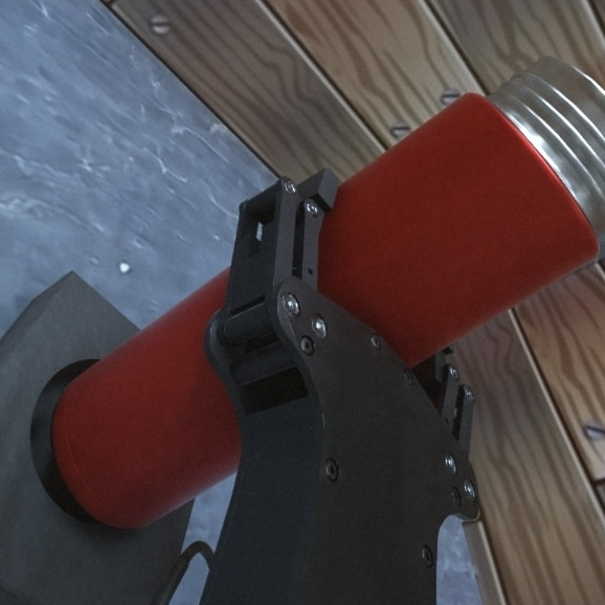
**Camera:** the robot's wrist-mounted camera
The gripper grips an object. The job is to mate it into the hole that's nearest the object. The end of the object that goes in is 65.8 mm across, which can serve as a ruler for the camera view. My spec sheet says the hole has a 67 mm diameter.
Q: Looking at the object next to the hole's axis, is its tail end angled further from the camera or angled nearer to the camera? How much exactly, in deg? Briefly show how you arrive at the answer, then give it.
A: Leading end at (117, 445)
50 mm back along its center line: (206, 386)
If it were straight, that would be at (202, 401)
The difference has a component of 10.4 px further from the camera
At about 1.72 px/mm, that's 10.4 / 1.72 = 6.0 mm
Its tail end leans asin(6.0 / 50) = 7° that way, so its leading end points nearer to the camera
Answer: further, 7°

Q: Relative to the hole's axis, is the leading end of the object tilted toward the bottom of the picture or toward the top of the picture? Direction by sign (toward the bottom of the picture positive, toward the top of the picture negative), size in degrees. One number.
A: 5

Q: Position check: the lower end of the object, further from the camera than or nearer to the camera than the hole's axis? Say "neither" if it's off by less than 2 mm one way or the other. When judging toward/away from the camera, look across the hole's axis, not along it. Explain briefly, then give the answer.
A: Leading end at (117, 445), hole at (104, 434)
Gap along the axis ≈ 4.9 mm
Pushed straight in, it lands at (109, 449)
Its miss has a component of 0.5 px nearer to the camera
Scale that way ≈ 2.02 px/mm
Offset = 0.5 / 2.02 = 0.2 mm
Answer: neither

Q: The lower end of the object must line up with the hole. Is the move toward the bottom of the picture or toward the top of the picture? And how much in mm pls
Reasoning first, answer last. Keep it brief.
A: Leading end at (117, 445), hole at (104, 434)
Gap along the axis ≈ 4.9 mm
Pushed straight in, it lands at (109, 449)
Its miss has a component of 15.0 px toward the bottom of the picture
Scale that way ≈ 2.45 px/mm
Offset = 15.0 / 2.45 = 6.1 mm
Answer: up, 6.1 mm
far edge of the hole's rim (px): (157, 408)
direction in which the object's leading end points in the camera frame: [-0.78, 0.58, 0.24]
